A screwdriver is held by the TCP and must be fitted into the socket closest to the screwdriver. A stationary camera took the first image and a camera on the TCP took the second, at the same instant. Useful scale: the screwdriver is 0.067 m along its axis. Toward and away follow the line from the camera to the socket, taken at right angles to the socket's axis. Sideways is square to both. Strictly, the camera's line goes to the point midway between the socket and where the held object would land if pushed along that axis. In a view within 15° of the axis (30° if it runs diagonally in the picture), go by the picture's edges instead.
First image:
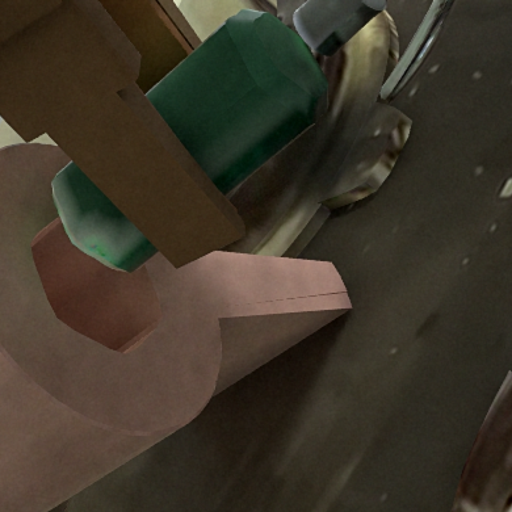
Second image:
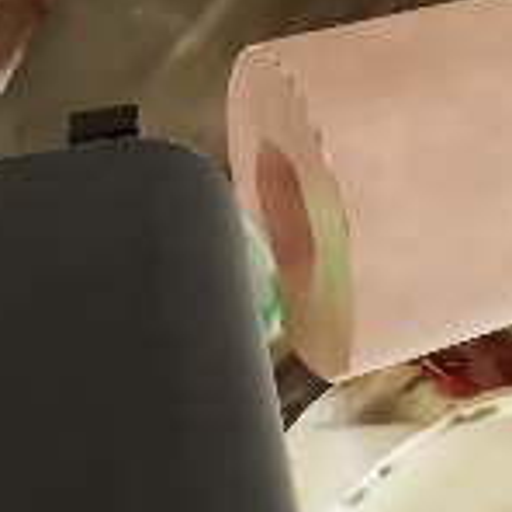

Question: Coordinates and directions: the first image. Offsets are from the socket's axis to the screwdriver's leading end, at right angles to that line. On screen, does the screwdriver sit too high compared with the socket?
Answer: Yes
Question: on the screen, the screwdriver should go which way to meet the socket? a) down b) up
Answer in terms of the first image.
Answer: a
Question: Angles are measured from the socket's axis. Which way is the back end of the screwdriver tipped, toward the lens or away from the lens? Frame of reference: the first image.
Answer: Away from the lens
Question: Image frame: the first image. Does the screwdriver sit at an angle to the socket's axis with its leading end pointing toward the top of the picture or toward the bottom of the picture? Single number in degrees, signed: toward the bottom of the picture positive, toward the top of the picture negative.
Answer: 0.3
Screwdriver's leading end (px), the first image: (93, 226)
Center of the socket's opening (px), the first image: (98, 280)
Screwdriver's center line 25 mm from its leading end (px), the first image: (185, 145)
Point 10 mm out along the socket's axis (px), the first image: (131, 254)
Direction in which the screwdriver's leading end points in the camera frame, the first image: [-0.64, 0.51, 0.57]
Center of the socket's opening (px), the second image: (283, 216)
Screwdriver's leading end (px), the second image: (266, 266)
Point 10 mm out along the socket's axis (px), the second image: (231, 229)
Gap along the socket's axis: 6.4 mm
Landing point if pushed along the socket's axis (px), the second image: (300, 257)
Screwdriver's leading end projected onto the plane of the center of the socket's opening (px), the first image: (72, 243)
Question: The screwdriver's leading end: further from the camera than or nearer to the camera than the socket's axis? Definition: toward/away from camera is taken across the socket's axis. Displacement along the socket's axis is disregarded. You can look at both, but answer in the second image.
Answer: Nearer
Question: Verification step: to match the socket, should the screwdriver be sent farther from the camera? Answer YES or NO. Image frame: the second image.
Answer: YES
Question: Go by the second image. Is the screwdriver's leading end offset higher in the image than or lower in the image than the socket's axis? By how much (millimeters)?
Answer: 8.0 mm lower
